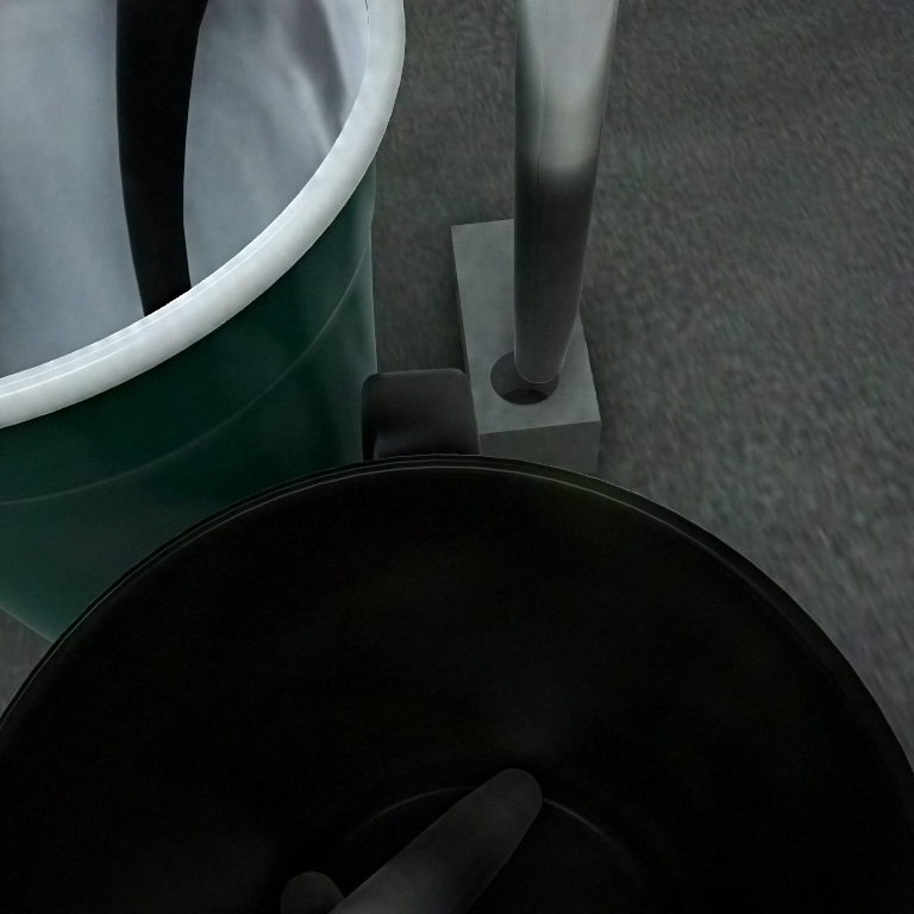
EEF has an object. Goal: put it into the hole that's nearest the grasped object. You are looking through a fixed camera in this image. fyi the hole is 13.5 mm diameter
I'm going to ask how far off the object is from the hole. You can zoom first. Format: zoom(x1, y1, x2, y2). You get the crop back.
zoom(390, 190, 640, 440)
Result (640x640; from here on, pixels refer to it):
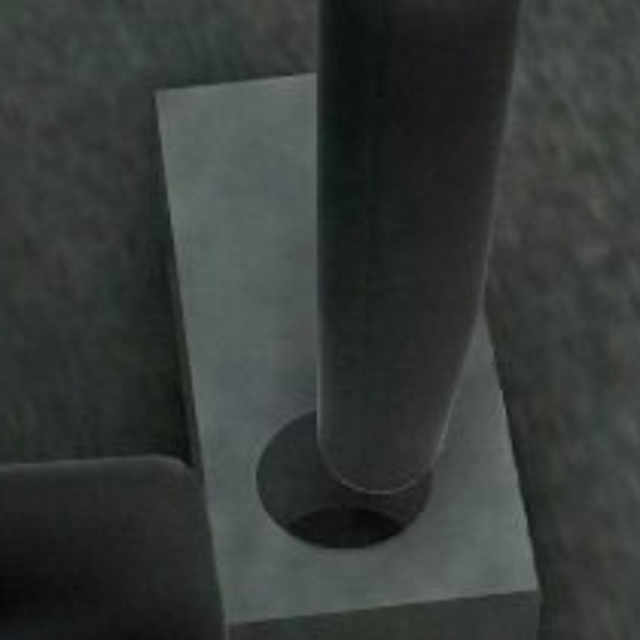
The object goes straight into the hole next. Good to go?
No. Tilt the object's tail end 3° left and 6° to the far side, pivoting on its bottom. Move the object 2.5 mm left. Then guide it straight in.
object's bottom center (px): [378, 448]
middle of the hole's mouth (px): [344, 477]
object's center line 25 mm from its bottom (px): [401, 270]
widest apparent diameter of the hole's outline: 176 px
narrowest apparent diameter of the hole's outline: 142 px
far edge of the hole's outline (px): [345, 405]
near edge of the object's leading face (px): [377, 501]
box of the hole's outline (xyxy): [256, 407, 432, 549]
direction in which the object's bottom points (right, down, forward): [0.01, 0.41, 0.91]
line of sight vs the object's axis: 29°
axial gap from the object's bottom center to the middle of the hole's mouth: 2.6 mm
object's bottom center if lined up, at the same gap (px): [344, 458]
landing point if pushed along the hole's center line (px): [377, 467]
